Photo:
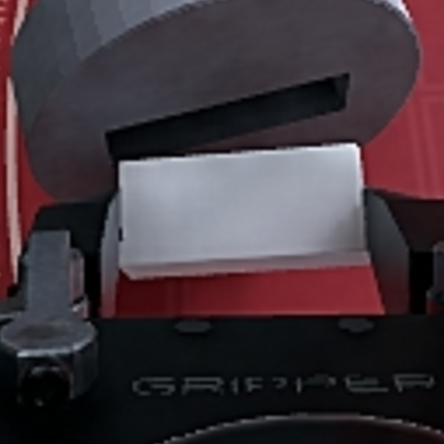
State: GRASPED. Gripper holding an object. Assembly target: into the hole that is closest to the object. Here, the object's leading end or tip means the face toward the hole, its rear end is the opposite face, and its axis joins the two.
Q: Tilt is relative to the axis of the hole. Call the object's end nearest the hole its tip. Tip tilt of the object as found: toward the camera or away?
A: As found, the tip is tilted 8° toward the camera.

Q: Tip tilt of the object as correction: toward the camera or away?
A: As correction, the tip should be tilted 8° away from the camera.

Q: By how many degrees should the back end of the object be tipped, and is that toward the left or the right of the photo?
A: 16°, toward the right.

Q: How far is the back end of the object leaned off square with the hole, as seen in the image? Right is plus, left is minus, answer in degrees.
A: -16°

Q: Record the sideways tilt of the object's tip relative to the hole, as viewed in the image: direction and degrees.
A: Right, 16°

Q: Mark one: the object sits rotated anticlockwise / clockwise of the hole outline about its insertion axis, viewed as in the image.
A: anticlockwise

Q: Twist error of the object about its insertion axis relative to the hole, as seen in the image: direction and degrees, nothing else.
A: counterclockwise 10°

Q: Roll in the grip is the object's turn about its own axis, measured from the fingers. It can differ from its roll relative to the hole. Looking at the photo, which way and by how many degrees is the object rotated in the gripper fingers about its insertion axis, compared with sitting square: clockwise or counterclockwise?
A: counterclockwise, 10°

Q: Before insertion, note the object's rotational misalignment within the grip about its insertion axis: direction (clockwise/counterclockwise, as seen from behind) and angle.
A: Counterclockwise, 10°

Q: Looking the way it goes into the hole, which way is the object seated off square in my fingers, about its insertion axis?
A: Counterclockwise
